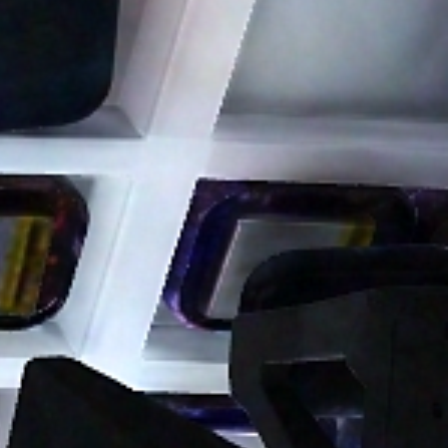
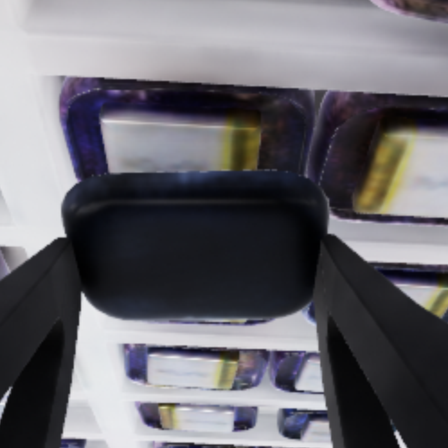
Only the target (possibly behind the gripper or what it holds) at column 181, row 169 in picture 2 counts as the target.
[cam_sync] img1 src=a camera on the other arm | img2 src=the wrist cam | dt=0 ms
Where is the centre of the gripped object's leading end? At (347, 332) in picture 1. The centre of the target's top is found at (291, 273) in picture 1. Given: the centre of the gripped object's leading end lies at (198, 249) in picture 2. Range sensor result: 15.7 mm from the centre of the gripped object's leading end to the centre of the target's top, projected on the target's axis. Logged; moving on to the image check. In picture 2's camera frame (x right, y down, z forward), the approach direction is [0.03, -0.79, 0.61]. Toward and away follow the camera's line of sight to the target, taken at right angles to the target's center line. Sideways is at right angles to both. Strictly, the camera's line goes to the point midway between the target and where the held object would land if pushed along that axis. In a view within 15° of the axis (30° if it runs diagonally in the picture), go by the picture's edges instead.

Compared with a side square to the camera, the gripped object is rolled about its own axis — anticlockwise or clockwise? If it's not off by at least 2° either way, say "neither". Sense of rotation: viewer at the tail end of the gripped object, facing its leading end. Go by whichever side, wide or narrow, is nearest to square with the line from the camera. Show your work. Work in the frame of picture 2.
Across its leading end, its midline runs from (71, 251) to (325, 246)
Square to the camera, that would run from (69, 244) to (324, 253)
So it's rolled about 5° anticlockwise
=> anticlockwise
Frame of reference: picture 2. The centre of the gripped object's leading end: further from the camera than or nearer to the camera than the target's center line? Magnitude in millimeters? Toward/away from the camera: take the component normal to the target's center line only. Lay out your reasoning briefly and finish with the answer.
Picture 2: leading end at (198, 249), target at (181, 169)
Picture 1: leading end at (347, 332), target at (291, 273)
Let g be the gap along the axis, d the offset away from picture 2's camera, and s the offset to the right in picture 2
s ≈ 4.2 mm
In picture 2 it looks 14.2 mm out along the axis: 0.8 g + 0.61 d - 0.01 s = 14.2
In picture 1 it looks 0.6 mm across the axis (right is positive): -0.76 d + 0.65 s = 0.6
Solving: g = 15.7 mm, d = 2.8 mm
=> further, 2.8 mm
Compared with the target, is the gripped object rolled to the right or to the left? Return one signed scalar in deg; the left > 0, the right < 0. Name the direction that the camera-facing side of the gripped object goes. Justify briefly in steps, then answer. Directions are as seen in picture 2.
Across its leading end, its midline runs from (71, 251) to (325, 246)
Matched to the target, that would run from (70, 246) to (324, 252)
So it's rolled about 4° to the left
=> 4
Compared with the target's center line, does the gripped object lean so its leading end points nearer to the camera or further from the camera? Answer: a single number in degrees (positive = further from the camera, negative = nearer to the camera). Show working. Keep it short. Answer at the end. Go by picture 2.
Leading end at (198, 249)
10 mm back along its center line: (196, 293)
If it were straight, that would be at (195, 299)
The difference has a component of 4.8 px nearer to the camera
At about 2.65 px/mm, that's 4.8 / 2.65 = 1.8 mm
Its tail end leans asin(1.8 / 10) = 10° that way, so its leading end points further from the camera
=> 10
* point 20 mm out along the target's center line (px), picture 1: (344, 332)
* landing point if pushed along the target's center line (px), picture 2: (202, 179)
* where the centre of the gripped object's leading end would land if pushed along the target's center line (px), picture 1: (306, 285)
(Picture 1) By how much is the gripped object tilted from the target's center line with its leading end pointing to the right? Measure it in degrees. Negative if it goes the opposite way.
-8
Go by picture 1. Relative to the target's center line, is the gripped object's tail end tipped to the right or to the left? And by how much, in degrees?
right, 8°
